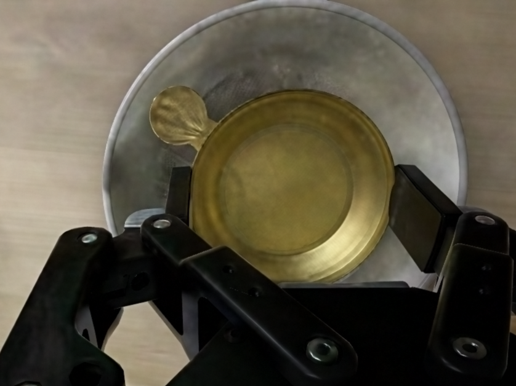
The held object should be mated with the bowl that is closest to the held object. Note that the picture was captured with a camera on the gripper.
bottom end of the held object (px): (285, 192)
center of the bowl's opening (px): (280, 194)
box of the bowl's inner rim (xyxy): [109, 5, 460, 350]
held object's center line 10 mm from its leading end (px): (290, 197)
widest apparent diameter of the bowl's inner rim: 353 px
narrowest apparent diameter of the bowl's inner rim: 341 px
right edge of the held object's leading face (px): (359, 192)
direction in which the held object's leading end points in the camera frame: [0.00, -0.29, 0.96]
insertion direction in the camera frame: [0.07, -0.22, 0.97]
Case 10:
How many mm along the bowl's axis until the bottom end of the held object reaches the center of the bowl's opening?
Unclear when looking along the axis: about 0 to 19 mm. A side view would settle it.
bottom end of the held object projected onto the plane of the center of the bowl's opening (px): (283, 190)
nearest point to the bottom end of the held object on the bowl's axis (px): (282, 196)
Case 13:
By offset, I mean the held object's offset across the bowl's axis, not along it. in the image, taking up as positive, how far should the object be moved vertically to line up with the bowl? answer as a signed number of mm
-1.6 mm
